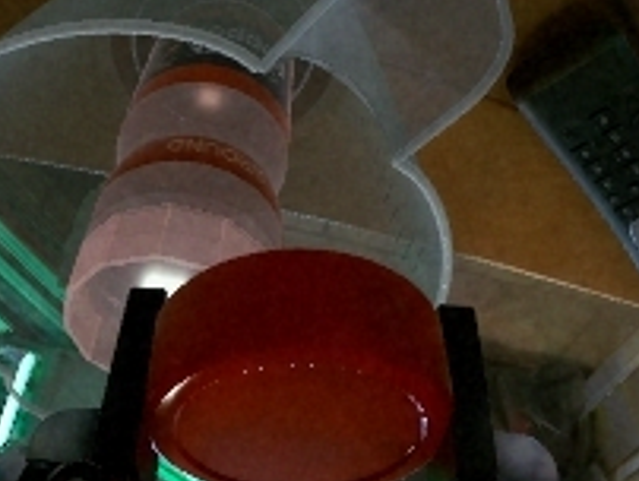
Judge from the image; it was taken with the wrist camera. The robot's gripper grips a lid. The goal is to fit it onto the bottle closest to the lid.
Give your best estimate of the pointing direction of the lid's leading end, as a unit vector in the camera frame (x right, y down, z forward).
[-0.03, -0.80, 0.61]

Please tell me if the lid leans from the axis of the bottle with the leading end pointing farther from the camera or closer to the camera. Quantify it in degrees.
farther, 1°

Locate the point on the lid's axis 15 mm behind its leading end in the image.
(297, 418)

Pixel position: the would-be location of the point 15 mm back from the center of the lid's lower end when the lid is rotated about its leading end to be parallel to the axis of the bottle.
(294, 418)

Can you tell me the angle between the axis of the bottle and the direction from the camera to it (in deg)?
52°

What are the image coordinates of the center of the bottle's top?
(166, 333)

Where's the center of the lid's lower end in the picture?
(297, 350)

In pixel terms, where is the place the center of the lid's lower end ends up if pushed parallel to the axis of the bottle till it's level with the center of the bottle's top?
(299, 295)

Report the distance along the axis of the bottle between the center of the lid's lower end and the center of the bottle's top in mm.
14.2 mm

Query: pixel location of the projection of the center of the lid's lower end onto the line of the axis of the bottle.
(156, 386)

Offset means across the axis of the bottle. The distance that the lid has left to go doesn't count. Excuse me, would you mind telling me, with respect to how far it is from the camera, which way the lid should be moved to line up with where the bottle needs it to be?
Farther from the camera

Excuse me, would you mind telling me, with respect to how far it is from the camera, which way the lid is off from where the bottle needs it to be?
Too near the camera

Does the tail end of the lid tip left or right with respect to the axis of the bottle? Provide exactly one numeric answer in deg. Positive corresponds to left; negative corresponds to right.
-2

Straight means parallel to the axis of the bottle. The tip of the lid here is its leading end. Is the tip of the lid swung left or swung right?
It's swung left.

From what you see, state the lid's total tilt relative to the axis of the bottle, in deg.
2°
